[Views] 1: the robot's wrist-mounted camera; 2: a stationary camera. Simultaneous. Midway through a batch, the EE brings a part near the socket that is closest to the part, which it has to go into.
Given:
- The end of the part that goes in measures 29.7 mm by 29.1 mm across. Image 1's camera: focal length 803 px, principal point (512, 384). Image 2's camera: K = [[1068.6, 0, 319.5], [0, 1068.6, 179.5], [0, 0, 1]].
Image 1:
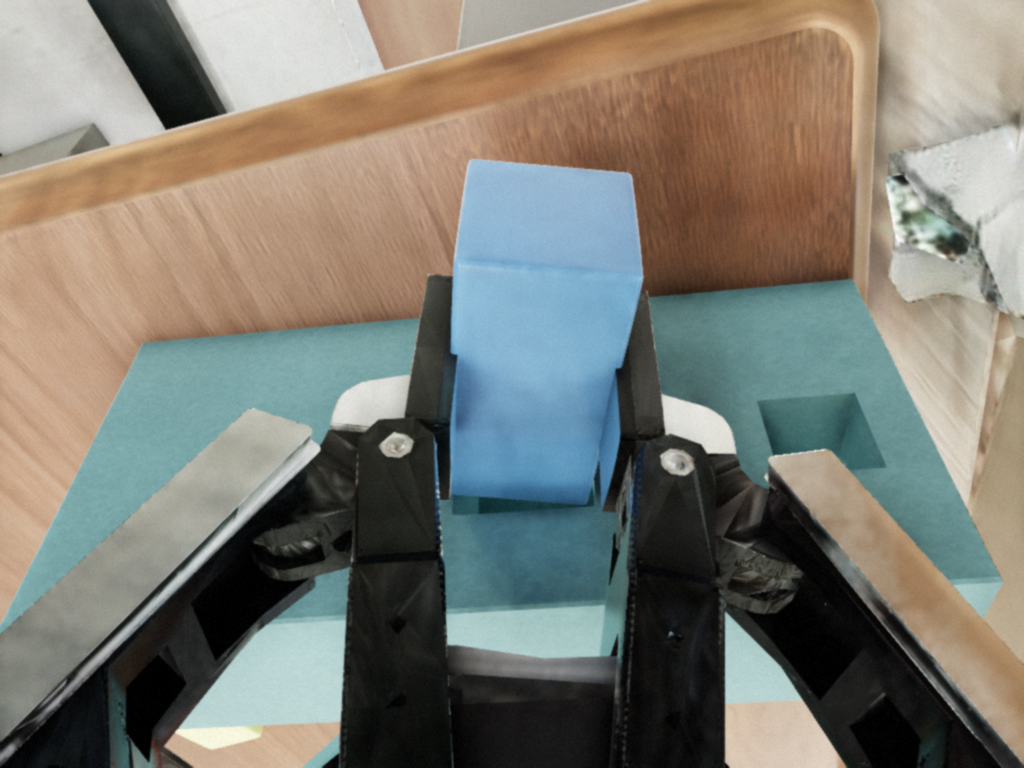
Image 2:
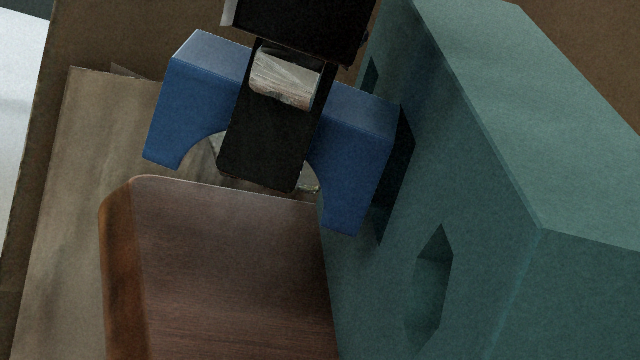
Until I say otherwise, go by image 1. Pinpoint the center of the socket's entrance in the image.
(522, 454)
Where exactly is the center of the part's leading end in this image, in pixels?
(519, 445)
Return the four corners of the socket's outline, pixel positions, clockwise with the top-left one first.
(458, 409), (586, 399), (596, 506), (451, 516)
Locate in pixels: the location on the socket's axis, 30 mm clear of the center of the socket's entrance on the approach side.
(505, 353)
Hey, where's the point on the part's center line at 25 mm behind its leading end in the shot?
(529, 364)
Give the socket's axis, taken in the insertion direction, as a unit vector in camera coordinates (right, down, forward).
[0.12, 0.71, 0.69]
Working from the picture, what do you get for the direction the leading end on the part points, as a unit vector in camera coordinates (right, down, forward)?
[-0.07, 0.69, 0.72]
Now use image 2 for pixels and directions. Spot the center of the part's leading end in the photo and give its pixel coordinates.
(379, 170)
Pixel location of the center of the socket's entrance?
(389, 173)
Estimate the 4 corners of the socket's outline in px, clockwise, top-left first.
(400, 102), (416, 143), (378, 247), (366, 199)
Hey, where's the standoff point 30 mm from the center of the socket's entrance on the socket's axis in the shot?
(282, 146)
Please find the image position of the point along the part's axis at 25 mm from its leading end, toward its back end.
(291, 138)
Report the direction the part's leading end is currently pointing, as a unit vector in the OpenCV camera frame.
[0.94, 0.35, 0.02]
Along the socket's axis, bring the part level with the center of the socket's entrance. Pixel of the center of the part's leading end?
(389, 173)
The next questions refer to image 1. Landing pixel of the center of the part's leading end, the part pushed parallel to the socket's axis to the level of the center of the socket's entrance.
(521, 454)
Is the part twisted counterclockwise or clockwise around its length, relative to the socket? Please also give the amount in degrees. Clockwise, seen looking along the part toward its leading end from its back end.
3° clockwise
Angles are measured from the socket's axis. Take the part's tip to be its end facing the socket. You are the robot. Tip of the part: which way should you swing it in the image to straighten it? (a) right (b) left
a
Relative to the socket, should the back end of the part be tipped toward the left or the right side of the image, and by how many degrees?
Toward the left side, 11 degrees
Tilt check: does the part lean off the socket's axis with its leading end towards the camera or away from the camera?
Away
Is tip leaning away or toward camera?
away
